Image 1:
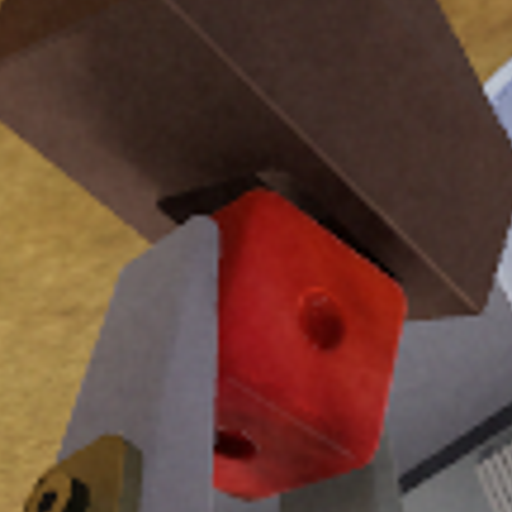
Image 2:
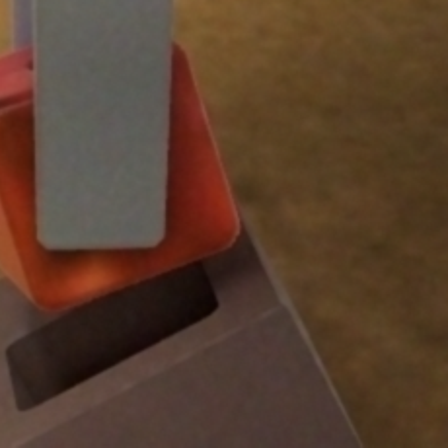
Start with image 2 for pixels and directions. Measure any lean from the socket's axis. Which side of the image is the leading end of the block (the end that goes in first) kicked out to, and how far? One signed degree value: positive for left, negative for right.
10°
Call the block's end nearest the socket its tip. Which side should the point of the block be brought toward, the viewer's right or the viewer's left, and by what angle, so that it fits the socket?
The viewer's right, 10°
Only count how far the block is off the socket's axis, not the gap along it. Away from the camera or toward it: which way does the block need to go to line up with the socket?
toward
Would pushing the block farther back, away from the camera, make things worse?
Yes
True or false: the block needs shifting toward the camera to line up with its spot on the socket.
True
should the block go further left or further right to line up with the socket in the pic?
further left
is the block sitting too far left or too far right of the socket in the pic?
too far right
